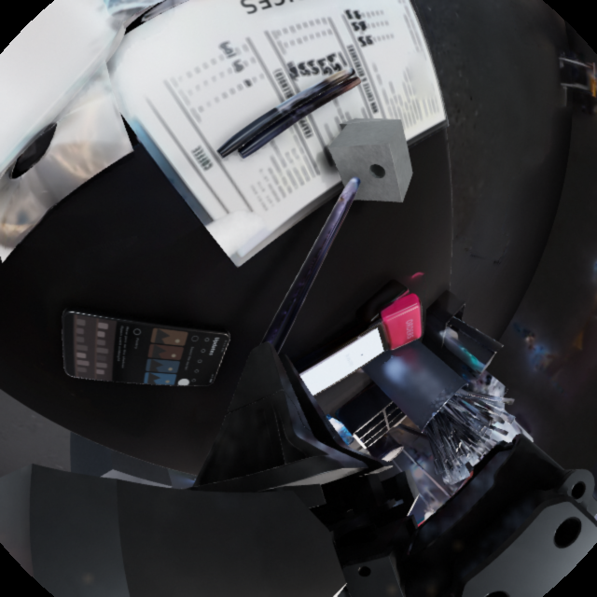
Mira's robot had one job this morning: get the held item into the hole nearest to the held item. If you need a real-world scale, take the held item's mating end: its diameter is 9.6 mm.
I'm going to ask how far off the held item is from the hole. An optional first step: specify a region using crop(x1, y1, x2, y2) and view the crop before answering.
crop(300, 130, 400, 230)
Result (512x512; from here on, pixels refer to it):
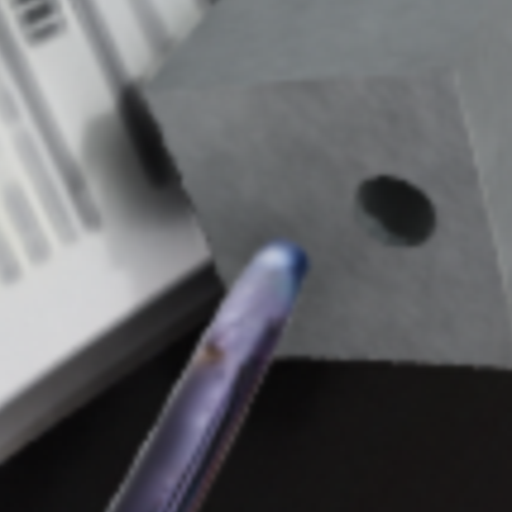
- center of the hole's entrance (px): [393, 212]
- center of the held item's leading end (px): [285, 257]
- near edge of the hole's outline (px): [410, 182]
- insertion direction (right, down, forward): [0.46, -0.83, 0.33]
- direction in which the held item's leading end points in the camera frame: [0.42, -0.83, 0.37]
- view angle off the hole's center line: 38.7°
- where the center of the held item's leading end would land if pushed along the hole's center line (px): [299, 232]
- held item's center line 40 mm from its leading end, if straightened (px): [182, 434]

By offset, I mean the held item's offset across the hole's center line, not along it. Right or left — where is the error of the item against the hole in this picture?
Left

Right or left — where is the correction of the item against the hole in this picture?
Right

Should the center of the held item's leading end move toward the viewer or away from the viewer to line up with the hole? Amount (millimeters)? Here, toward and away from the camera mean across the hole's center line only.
toward, 13 mm

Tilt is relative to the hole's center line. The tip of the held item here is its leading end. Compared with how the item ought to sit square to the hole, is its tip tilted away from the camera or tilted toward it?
Away from the camera

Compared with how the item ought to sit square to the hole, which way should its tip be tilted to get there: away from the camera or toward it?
Toward it
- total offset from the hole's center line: 16 mm
